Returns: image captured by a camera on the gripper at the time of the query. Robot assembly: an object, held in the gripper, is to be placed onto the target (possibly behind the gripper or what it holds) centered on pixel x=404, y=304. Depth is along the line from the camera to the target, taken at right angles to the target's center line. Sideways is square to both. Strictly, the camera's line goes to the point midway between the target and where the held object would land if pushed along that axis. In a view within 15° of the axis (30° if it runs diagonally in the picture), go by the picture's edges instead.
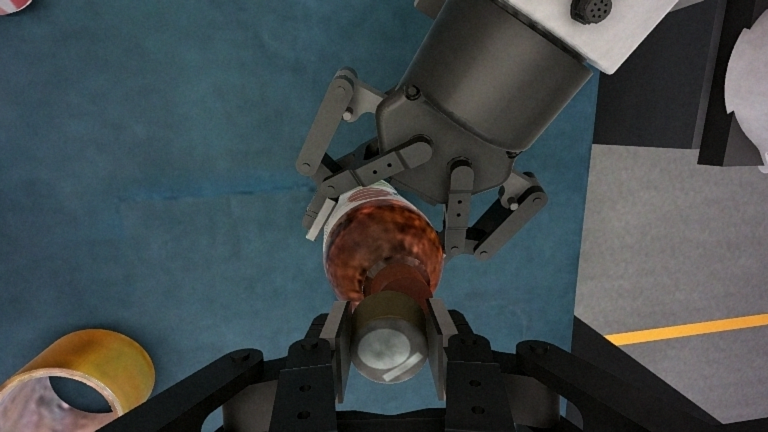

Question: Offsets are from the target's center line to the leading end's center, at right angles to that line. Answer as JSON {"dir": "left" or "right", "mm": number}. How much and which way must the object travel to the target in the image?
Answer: {"dir": "right", "mm": 9.3}

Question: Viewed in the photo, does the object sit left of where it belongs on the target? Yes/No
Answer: Yes

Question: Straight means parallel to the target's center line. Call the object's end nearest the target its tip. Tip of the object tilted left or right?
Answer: Right

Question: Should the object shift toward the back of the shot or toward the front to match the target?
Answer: Toward the front
